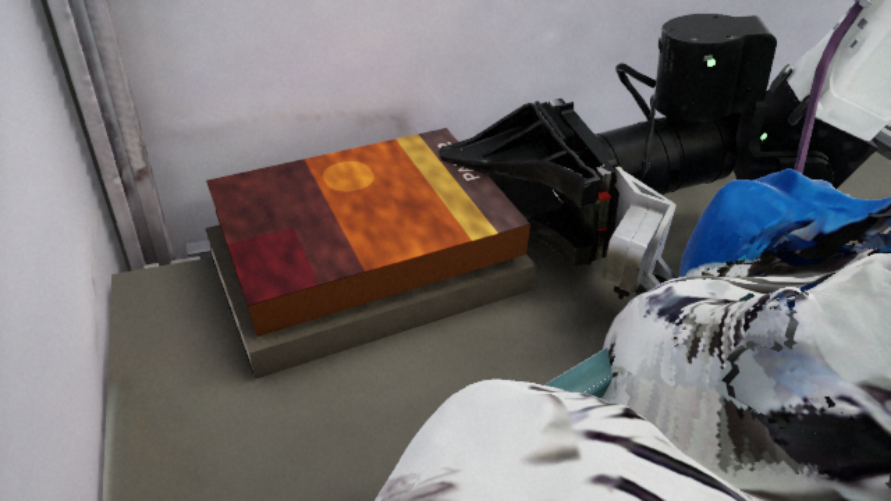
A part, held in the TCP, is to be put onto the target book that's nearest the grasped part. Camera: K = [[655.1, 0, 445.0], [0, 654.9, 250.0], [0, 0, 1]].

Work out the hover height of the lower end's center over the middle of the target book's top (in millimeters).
7.0 mm
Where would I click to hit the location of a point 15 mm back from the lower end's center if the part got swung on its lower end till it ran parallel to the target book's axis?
(366, 215)
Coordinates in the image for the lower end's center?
(367, 232)
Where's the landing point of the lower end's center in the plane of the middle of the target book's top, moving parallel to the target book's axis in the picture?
(367, 239)
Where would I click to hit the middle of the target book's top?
(369, 246)
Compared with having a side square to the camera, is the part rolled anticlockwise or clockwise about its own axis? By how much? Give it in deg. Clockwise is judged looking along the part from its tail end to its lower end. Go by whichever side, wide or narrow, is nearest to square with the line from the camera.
anticlockwise, 18 degrees
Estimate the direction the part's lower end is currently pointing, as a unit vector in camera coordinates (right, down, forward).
[-0.04, 0.75, 0.66]
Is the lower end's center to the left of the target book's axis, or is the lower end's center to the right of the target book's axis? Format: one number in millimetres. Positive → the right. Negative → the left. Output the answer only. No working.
-1.4
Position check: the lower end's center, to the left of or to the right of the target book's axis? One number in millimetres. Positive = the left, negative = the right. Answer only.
1.4
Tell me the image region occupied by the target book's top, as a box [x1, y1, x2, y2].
[203, 171, 537, 353]
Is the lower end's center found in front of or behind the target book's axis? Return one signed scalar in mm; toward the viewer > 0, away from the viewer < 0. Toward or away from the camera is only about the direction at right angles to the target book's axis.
-7.5
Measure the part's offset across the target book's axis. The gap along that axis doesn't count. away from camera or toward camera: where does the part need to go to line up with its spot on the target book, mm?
toward camera, 7.5 mm
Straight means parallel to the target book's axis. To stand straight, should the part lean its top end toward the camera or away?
away
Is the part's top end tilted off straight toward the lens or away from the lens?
Toward the lens, 2 degrees.
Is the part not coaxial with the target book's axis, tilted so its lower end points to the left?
no
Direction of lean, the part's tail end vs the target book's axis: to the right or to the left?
left
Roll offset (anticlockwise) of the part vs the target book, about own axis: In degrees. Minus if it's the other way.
-1
